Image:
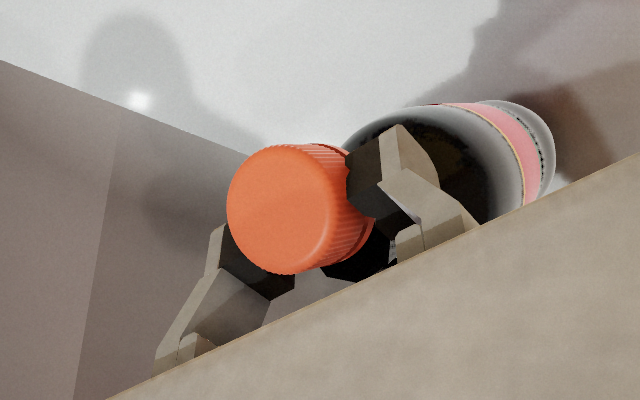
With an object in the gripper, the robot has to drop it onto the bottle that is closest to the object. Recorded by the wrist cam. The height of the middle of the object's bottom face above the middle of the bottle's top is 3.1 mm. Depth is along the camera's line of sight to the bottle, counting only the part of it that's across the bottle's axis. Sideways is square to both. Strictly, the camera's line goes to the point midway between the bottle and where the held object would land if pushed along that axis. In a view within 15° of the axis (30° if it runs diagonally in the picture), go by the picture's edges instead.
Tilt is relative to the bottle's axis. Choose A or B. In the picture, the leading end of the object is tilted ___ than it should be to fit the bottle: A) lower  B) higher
A
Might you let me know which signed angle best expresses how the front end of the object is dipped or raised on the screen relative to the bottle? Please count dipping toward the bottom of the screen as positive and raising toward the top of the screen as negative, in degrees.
+6°
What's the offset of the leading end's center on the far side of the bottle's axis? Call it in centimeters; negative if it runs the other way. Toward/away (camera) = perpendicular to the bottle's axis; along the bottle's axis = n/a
0.13
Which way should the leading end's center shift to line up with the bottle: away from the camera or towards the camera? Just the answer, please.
towards
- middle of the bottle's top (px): [346, 236]
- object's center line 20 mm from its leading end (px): [279, 210]
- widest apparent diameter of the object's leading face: 121 px
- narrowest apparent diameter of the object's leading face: 107 px
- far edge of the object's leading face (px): [273, 226]
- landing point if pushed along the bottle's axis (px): [326, 202]
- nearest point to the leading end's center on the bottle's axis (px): [342, 239]
